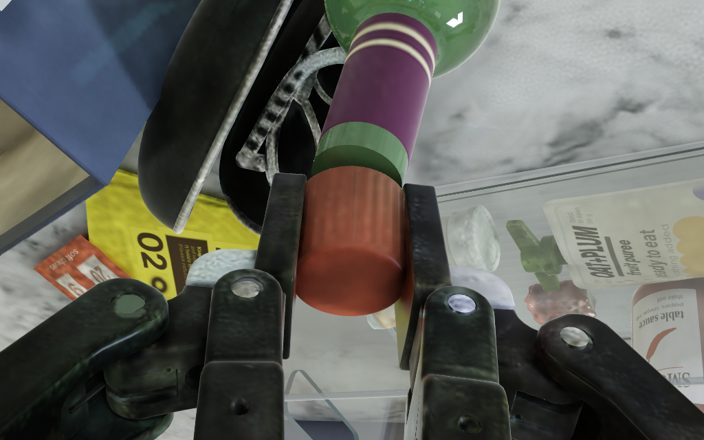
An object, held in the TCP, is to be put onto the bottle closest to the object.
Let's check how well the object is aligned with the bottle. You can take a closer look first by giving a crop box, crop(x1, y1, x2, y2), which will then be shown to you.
crop(210, 80, 460, 330)
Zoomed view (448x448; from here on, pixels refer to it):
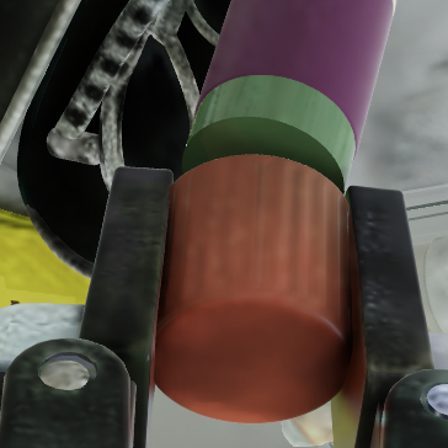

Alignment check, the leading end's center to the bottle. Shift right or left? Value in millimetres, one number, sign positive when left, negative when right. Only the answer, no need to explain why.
0.7

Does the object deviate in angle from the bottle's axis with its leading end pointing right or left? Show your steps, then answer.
Leading end at (254, 224)
20 mm back along its center line: (248, 354)
If it were straight, that would be at (217, 352)
The difference has a component of 30.3 px right
At about 8.93 px/mm, that's 30.3 / 8.93 = 3.4 mm
Its rear end leans asin(3.4 / 20) = 10° that way, so its leading end points left
Final answer: left

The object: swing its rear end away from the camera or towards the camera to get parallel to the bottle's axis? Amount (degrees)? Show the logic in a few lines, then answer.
If it were straight, the object would be seen about 49° from end-on
It's seen about 47° from end-on
Its rear end leans 49 - 47 = 2° towards the camera, so its leading end points away from the camera
Final answer: 2° away
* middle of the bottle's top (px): (262, 179)
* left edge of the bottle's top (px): (181, 155)
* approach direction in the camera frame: [0.21, -0.73, 0.65]
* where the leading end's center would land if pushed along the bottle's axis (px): (265, 188)
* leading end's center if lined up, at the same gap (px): (251, 214)
